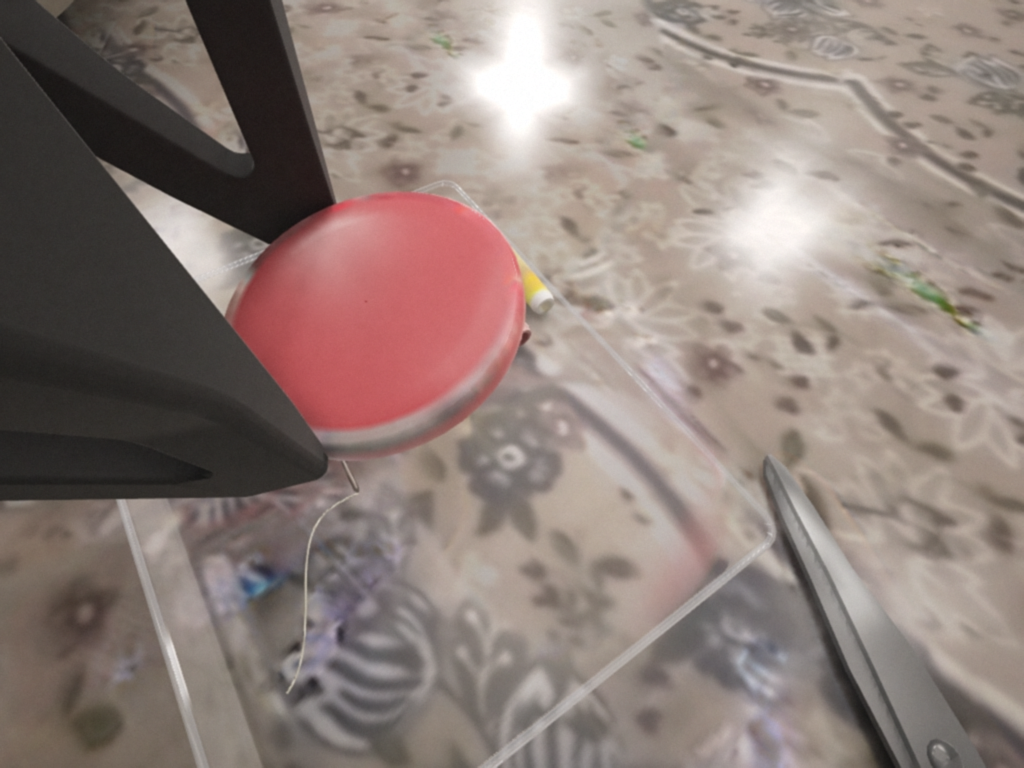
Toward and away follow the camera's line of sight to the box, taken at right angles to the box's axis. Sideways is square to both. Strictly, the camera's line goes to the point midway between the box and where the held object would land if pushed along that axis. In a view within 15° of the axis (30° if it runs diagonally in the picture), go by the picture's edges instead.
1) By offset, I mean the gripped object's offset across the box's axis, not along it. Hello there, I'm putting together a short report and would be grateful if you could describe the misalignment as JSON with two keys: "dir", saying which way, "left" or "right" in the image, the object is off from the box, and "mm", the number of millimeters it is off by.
{"dir": "right", "mm": 3}

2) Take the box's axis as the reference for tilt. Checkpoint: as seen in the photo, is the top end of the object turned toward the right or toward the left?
left

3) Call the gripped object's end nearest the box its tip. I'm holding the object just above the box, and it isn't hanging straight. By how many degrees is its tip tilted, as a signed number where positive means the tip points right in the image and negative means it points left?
10°

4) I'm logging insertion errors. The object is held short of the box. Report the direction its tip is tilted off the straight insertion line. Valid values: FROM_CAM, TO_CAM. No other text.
FROM_CAM

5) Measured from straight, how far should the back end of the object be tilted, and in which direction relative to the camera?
2°, away from the camera

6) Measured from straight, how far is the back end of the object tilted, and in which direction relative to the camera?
2°, toward the camera

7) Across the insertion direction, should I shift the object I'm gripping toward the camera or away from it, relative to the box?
I should shift it toward the camera.

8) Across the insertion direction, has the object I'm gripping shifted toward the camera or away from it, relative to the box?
It has shifted away from the camera.
